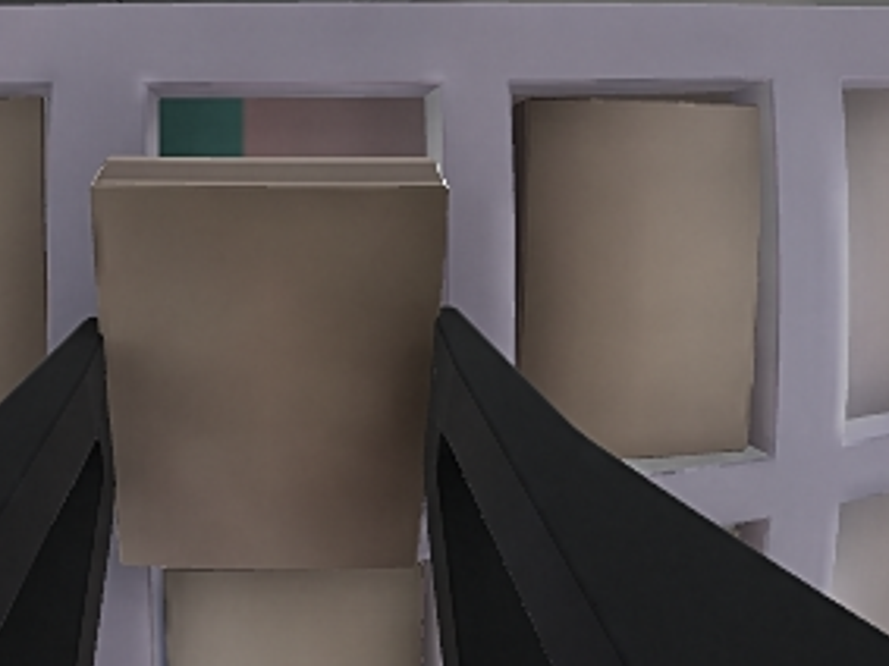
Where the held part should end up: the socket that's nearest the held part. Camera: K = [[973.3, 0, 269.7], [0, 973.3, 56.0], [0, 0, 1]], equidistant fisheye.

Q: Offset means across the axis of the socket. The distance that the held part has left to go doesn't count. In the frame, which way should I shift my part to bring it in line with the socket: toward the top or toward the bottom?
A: top
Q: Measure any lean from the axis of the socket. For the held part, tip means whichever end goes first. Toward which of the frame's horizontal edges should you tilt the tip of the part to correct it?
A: Toward the bottom edge
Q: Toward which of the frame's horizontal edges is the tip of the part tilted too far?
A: Toward the top edge
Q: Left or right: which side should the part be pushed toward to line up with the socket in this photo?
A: right
